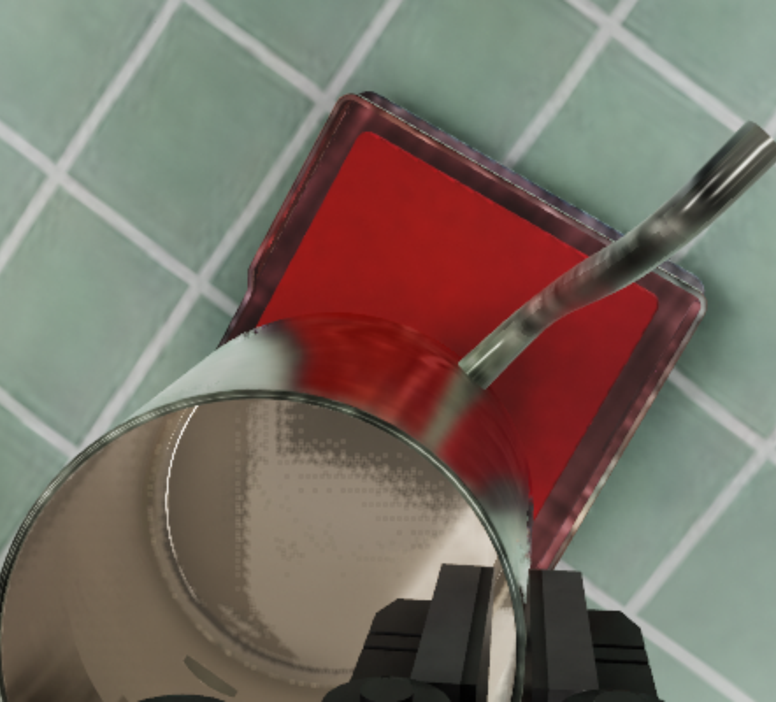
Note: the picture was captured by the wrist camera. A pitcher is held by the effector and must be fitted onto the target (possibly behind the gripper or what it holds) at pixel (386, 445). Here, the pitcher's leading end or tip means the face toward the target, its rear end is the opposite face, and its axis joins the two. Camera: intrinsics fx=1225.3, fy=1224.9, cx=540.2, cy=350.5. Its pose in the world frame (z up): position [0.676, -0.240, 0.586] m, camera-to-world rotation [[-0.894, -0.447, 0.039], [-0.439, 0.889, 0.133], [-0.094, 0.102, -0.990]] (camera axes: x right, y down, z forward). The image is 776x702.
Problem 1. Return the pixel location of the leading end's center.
(339, 502)

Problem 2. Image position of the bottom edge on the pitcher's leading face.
(342, 681)

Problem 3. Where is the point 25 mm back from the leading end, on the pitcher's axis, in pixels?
(321, 537)

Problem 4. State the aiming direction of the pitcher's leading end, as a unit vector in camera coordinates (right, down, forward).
[-0.04, -0.10, 0.99]

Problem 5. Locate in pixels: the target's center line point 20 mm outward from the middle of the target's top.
(363, 464)

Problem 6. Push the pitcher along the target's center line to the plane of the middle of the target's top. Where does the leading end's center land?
(374, 472)

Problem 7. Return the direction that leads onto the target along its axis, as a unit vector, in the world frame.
[0.00, 0.00, -1.00]

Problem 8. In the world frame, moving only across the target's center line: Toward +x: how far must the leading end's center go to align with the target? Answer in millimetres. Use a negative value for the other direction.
0.2

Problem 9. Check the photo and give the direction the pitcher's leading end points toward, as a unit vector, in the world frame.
[0.12, 0.06, -0.99]

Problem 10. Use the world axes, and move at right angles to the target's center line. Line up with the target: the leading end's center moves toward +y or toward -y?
-y

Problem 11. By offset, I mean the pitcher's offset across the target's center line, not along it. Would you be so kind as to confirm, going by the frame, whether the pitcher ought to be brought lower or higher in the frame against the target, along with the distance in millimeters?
Higher, 5.8 mm

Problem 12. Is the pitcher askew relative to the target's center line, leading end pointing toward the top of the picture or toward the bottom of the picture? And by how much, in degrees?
0.0°

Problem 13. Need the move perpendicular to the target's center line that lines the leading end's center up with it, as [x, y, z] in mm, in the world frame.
[0.2, -6.3, 0.0]
